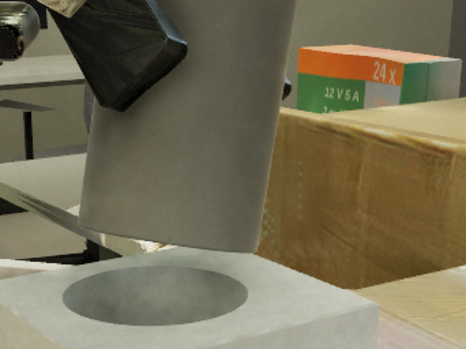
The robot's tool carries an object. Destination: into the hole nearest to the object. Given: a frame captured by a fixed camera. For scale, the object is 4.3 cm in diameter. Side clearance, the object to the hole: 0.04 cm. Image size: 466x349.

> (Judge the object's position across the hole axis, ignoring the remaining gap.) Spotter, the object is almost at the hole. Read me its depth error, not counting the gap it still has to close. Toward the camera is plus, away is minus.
-6 mm
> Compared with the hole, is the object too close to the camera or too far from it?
Too far
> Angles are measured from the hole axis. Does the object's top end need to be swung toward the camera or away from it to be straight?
The top end needs to be swung toward the camera.
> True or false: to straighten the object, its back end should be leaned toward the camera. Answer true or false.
true
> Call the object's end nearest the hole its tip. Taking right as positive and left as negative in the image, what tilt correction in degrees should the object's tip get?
9.5°
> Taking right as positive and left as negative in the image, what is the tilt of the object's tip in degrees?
-9.5°
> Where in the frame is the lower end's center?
(167, 239)
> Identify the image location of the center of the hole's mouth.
(155, 293)
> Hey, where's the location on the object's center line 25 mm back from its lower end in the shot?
(182, 133)
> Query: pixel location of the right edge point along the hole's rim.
(248, 291)
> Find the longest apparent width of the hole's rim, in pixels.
185
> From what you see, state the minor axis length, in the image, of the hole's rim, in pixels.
60
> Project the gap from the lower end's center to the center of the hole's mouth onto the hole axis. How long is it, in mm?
11 mm
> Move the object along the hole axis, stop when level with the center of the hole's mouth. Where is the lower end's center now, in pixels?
(167, 284)
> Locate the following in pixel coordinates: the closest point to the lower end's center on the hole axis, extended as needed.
(154, 246)
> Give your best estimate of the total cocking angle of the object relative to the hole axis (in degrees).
15.4
